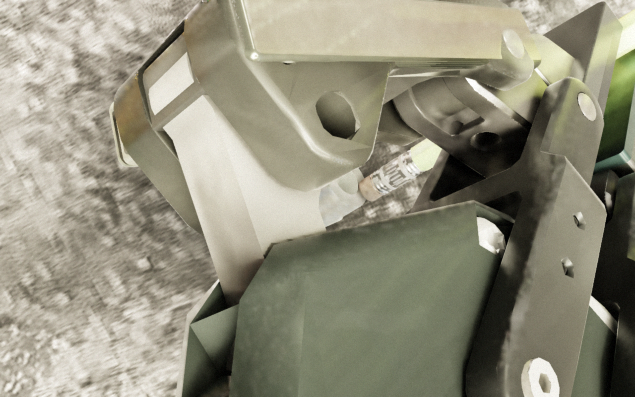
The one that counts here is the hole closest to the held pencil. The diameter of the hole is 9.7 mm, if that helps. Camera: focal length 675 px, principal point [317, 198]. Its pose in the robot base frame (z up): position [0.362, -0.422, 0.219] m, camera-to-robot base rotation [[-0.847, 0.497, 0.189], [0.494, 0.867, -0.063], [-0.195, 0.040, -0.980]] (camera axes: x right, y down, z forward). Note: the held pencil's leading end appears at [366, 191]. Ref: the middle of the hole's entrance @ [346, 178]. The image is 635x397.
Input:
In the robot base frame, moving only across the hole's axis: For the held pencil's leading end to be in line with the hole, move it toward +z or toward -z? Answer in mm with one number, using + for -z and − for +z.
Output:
-4.6
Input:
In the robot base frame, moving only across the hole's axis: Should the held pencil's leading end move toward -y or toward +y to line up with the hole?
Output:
-y
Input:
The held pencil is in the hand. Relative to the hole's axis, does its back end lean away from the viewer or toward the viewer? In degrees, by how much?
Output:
0.9° away
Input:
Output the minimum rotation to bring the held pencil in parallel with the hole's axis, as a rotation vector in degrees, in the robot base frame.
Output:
[0, 1, 0]
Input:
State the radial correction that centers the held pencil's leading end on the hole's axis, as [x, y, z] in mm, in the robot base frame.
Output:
[2.2, -5.7, 4.6]
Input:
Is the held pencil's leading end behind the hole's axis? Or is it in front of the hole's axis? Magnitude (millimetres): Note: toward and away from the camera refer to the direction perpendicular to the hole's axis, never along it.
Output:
4.8 mm behind
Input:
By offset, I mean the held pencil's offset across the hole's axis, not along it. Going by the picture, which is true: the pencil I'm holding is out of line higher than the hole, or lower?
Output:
lower
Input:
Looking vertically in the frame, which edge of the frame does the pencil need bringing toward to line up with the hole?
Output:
The top edge
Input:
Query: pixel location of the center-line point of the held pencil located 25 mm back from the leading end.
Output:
[435, 149]
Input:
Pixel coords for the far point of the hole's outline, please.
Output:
[354, 173]
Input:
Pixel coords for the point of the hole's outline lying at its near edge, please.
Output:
[337, 183]
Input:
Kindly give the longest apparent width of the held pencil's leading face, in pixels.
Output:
24
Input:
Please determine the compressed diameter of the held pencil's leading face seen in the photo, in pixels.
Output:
13
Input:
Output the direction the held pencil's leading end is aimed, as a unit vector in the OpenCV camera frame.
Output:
[-0.69, 0.43, 0.58]
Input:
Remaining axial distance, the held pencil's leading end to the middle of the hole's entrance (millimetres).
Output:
0.5 mm
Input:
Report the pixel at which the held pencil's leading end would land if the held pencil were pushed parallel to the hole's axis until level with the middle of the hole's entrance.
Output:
[365, 191]
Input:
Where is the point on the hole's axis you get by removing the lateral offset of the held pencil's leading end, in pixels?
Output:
[347, 177]
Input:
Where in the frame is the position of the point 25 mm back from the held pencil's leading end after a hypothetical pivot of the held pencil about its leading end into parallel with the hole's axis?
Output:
[435, 149]
